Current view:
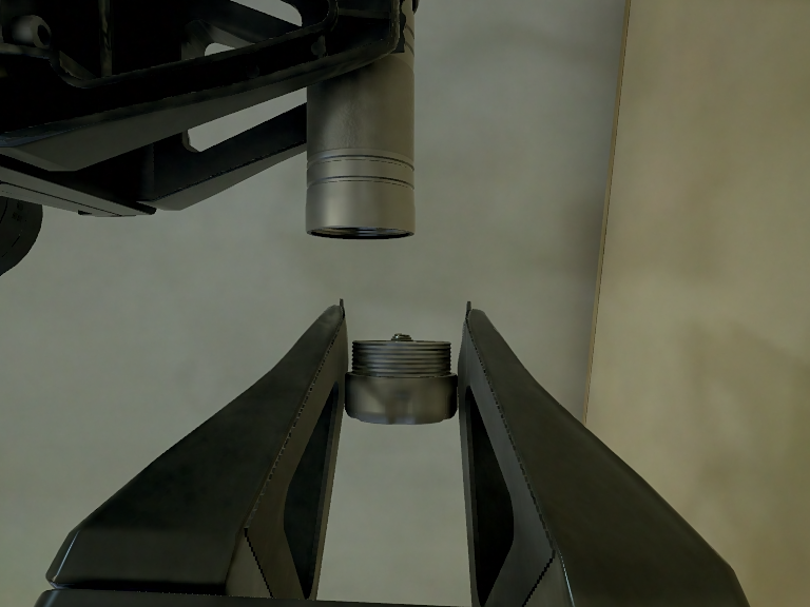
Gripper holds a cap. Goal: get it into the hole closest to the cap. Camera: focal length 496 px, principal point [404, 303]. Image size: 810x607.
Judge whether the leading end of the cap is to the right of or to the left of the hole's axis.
Right

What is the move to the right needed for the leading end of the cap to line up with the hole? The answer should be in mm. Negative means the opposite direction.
-9.8

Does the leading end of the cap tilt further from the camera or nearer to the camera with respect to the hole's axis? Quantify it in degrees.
5° further

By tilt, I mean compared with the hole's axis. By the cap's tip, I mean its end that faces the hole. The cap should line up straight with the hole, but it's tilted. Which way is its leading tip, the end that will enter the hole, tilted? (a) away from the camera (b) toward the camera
a

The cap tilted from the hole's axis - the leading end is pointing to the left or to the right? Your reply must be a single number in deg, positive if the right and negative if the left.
1

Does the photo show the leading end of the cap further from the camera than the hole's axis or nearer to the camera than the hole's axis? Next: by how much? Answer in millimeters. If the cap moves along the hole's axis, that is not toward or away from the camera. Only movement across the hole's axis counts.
3.6 mm nearer

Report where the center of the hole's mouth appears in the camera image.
[361, 234]

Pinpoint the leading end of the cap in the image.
[401, 333]

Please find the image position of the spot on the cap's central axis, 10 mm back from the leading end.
[401, 375]

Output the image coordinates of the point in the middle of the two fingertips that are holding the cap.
[404, 325]

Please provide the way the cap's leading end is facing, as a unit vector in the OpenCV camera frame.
[0.01, -1.00, 0.06]

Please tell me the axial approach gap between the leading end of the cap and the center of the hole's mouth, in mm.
23.9

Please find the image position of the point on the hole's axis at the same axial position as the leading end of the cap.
[361, 332]

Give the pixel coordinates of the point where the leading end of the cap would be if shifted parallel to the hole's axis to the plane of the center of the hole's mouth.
[402, 232]
